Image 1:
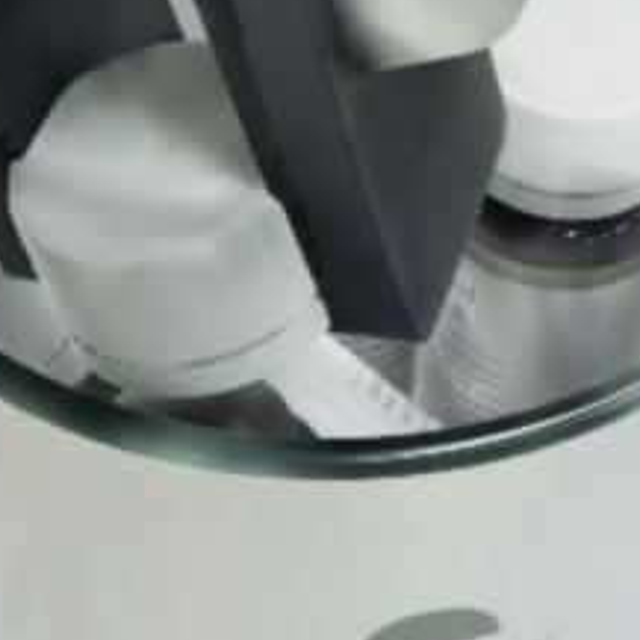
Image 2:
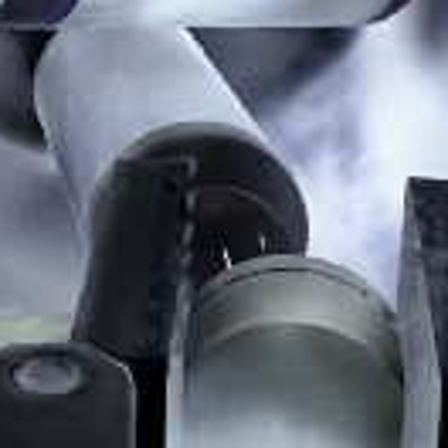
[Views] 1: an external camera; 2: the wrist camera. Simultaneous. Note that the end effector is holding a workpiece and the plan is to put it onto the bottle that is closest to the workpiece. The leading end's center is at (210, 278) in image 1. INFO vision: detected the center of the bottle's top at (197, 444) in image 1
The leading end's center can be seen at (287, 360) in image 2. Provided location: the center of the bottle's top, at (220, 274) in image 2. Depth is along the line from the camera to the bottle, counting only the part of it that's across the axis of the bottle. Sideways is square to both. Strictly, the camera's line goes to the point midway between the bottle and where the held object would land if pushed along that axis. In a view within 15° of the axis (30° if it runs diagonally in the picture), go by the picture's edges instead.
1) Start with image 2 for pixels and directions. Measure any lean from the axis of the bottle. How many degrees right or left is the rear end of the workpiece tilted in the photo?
13° left.
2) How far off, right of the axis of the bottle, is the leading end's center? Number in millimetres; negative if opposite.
1.7
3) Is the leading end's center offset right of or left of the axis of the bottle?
Right
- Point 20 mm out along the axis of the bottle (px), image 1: (186, 286)
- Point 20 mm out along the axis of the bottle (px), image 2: (265, 359)
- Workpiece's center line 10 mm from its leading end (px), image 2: (288, 414)
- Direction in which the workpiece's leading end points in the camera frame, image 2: [0.10, -0.35, 0.93]
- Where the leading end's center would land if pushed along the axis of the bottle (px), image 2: (237, 269)
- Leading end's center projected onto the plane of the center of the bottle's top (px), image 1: (220, 447)
